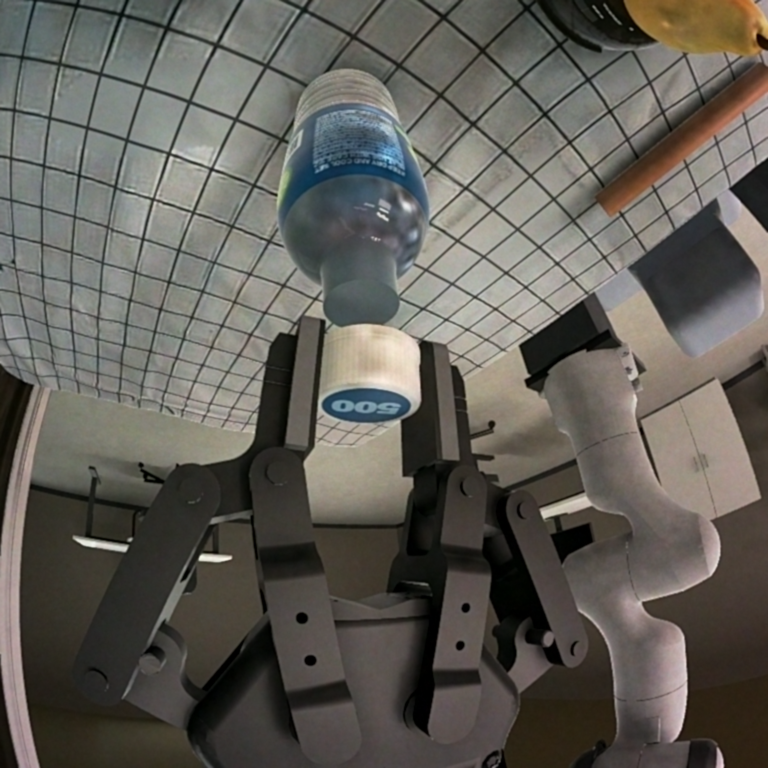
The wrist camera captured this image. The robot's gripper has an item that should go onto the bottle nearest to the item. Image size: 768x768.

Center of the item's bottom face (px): (366, 354)
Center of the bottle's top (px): (361, 306)
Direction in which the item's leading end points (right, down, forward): [-0.01, -0.90, 0.44]
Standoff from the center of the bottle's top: 18.6 mm
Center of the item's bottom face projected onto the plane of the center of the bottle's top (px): (362, 307)
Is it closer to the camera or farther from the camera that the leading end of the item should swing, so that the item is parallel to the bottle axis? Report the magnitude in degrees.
3.2° farther
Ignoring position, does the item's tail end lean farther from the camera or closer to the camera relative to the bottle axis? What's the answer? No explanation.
Farther
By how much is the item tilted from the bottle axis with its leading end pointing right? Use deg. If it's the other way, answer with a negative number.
5.3
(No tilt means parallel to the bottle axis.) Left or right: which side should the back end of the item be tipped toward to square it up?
Right
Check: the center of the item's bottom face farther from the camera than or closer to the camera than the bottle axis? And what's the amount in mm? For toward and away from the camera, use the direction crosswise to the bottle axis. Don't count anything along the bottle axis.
0.2 mm farther
